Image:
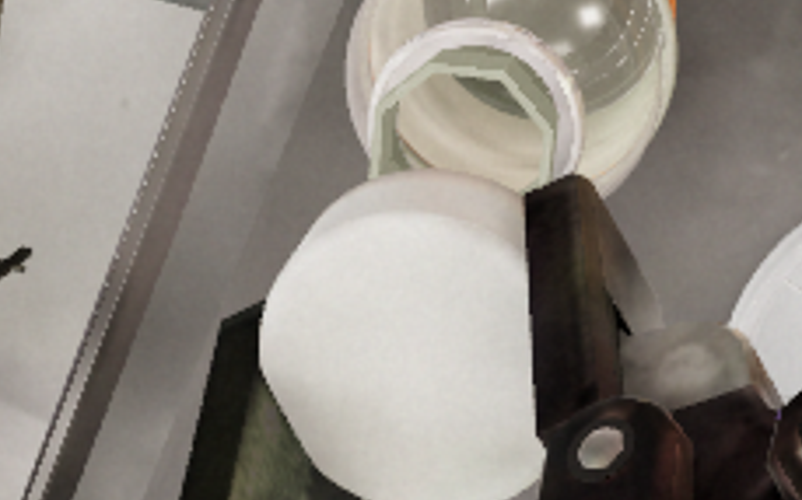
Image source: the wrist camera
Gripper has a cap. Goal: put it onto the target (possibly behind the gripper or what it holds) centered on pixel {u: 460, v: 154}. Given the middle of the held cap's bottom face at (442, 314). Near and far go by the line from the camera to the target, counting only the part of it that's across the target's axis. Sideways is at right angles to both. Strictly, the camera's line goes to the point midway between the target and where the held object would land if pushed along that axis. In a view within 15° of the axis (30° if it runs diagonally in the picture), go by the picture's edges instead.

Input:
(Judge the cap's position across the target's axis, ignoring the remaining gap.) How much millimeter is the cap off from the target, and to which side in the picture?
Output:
7 mm to the right
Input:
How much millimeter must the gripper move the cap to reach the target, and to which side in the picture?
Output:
7 mm to the left
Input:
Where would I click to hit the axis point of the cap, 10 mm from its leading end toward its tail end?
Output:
(423, 353)
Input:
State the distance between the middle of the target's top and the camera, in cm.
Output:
21.8 cm
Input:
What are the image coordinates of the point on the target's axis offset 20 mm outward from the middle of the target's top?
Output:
(438, 194)
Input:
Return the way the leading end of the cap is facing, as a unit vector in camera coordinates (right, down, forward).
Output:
[0.16, -0.26, 0.95]
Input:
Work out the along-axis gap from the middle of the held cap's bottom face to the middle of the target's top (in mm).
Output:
58
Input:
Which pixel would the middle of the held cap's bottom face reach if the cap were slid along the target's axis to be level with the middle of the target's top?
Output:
(504, 167)
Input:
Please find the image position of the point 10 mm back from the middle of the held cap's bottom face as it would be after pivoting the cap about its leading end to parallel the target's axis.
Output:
(426, 350)
